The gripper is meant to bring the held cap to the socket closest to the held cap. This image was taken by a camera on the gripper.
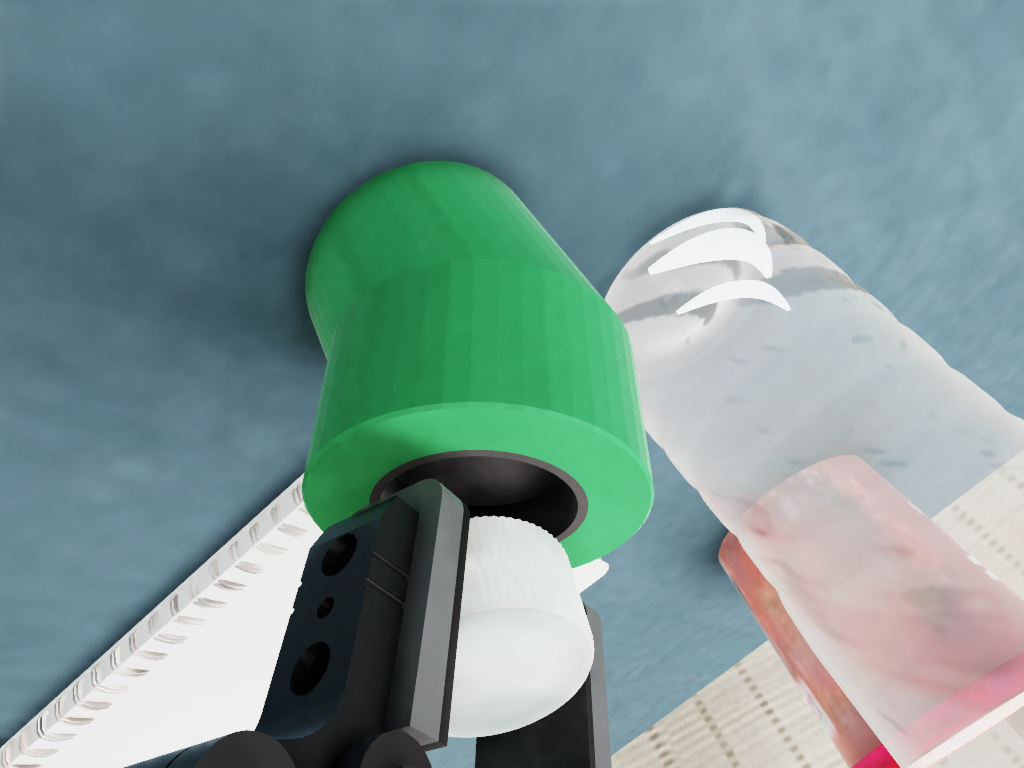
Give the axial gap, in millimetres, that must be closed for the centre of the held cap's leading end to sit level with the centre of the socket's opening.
12.5 mm
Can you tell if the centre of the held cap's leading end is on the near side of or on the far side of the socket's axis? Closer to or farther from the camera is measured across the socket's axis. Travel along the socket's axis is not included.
far side
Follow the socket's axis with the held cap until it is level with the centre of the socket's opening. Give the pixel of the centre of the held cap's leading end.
(477, 520)
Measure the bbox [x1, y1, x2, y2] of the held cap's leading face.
[376, 514, 569, 648]
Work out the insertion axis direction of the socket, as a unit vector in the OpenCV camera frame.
[-0.01, -0.78, 0.63]
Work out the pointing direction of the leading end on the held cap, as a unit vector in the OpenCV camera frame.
[-0.19, -0.55, 0.81]
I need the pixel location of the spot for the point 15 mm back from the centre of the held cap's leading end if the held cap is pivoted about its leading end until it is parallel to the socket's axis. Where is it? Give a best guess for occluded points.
(472, 678)
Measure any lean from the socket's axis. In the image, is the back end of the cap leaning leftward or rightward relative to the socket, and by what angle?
Rightward, 9.6°
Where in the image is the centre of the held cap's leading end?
(475, 586)
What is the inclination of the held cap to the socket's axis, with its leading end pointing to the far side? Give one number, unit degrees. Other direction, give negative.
17.4
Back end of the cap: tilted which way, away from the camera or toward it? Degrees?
Toward the camera, 17.4°
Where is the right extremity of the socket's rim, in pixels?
(577, 512)
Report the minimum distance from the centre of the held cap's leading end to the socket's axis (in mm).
3.5 mm
